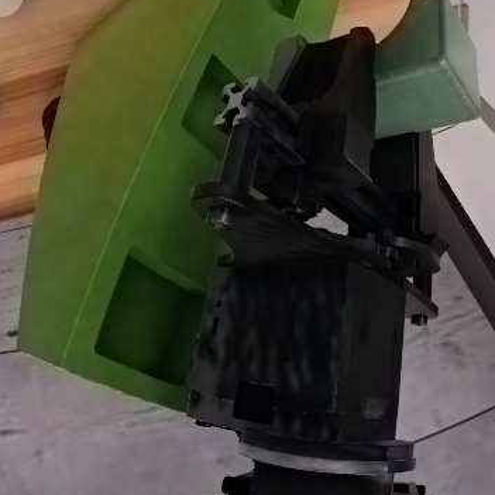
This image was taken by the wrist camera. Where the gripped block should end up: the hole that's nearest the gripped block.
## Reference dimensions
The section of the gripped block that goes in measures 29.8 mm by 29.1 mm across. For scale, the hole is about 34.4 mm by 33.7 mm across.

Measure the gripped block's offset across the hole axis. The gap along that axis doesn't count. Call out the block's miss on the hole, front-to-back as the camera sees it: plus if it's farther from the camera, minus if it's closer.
+5 mm

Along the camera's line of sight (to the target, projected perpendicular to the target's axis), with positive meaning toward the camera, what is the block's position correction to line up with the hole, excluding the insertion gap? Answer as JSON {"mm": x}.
{"mm": 5}

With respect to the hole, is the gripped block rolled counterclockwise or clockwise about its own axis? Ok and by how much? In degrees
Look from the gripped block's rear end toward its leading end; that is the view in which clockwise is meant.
5.1° counterclockwise

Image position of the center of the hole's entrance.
(227, 116)

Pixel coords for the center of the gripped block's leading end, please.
(291, 99)

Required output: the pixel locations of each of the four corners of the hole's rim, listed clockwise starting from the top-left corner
(212, 52), (266, 109), (243, 180), (179, 124)

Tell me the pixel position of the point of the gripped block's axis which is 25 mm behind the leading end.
(355, 81)

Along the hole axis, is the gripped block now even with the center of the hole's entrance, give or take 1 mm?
No

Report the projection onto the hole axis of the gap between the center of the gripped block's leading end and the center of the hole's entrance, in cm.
2.6

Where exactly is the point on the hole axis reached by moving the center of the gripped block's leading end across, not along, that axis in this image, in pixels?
(283, 101)

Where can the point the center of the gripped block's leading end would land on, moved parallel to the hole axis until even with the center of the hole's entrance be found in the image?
(235, 114)
